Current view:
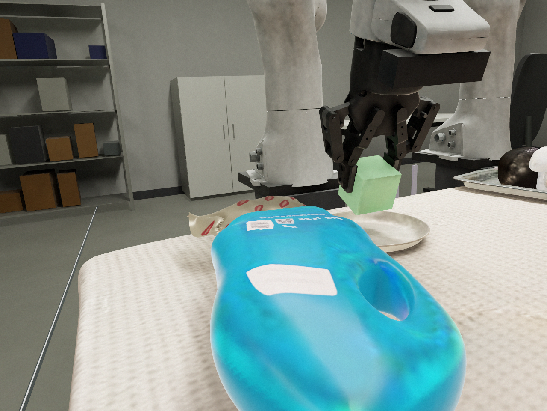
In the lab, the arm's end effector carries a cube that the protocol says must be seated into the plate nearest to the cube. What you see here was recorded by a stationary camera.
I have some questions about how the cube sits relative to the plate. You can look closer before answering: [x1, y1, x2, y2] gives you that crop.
[280, 110, 510, 340]
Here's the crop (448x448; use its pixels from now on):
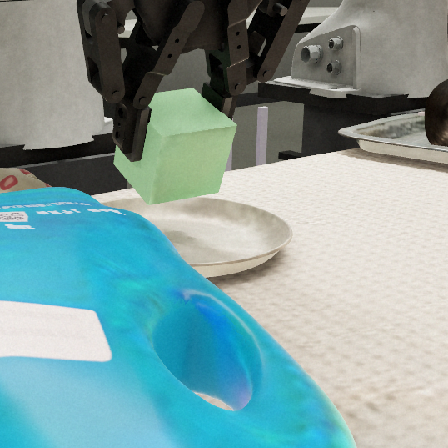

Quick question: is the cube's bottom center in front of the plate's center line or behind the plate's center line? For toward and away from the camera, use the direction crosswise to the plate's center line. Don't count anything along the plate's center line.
behind

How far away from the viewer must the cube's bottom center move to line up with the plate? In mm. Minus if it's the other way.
-18.2

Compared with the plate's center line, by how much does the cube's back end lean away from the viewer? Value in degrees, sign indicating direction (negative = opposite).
-18

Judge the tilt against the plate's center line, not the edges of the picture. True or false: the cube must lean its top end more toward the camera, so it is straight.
False

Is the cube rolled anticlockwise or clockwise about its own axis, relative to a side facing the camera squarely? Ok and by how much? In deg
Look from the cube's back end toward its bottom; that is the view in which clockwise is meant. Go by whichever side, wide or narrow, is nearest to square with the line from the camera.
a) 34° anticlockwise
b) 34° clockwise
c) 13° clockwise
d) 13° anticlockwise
a

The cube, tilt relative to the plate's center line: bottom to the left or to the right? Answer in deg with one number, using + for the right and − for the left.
-9

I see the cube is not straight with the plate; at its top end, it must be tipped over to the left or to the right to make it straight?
It must be tipped to the left.

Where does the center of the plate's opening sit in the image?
(172, 224)

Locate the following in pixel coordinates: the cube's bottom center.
(164, 178)

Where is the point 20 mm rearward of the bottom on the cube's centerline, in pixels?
(169, 151)

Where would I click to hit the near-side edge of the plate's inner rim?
(173, 262)

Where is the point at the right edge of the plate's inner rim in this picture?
(288, 226)

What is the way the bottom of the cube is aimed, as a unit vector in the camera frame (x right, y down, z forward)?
[-0.03, 0.83, 0.56]

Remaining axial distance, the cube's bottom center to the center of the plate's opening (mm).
25.3 mm

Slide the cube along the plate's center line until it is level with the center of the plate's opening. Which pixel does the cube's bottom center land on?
(164, 216)
